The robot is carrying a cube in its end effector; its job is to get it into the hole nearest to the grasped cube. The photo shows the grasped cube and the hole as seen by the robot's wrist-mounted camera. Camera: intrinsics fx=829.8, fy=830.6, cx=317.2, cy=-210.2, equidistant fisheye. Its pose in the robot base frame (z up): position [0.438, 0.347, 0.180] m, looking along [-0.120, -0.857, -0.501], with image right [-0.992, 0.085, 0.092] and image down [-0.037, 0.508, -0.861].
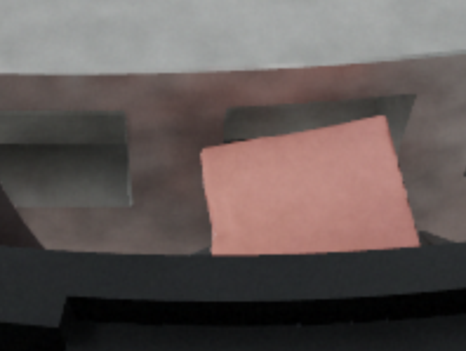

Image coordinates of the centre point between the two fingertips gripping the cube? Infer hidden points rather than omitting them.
(319, 255)
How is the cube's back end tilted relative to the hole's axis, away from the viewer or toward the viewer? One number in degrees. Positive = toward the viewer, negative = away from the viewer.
-5
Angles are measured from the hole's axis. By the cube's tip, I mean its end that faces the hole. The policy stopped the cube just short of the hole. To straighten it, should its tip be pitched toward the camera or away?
Its tip should be pitched away from the camera.
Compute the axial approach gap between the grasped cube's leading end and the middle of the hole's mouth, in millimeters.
3 mm
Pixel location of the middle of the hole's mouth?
(313, 152)
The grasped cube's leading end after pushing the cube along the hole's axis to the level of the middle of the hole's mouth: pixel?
(298, 155)
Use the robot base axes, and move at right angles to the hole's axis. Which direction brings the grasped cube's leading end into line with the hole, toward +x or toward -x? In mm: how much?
-x, 3 mm
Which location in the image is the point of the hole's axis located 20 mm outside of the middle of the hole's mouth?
(333, 239)
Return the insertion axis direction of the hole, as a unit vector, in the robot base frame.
[0.10, -0.99, 0.00]
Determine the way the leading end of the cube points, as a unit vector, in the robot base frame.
[0.10, -0.99, 0.08]
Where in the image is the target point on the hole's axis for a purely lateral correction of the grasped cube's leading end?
(316, 166)
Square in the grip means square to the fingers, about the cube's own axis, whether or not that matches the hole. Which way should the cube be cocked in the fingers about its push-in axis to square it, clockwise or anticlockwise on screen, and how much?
clockwise, 3°
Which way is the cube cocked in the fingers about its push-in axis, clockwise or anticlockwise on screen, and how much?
anticlockwise, 3°
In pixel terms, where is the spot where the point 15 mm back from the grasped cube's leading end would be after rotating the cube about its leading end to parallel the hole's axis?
(315, 234)
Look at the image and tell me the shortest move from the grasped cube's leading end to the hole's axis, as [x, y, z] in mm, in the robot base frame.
[-3.0, -0.3, 0.4]
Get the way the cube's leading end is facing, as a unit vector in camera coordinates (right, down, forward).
[-0.17, -0.58, 0.80]
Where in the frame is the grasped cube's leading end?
(301, 168)
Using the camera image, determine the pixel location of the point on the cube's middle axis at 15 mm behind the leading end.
(314, 237)
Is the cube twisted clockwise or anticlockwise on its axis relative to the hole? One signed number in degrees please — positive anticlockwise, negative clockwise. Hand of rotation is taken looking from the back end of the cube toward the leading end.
+13
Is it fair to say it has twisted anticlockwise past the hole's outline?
Yes
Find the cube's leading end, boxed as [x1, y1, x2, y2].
[199, 111, 388, 215]
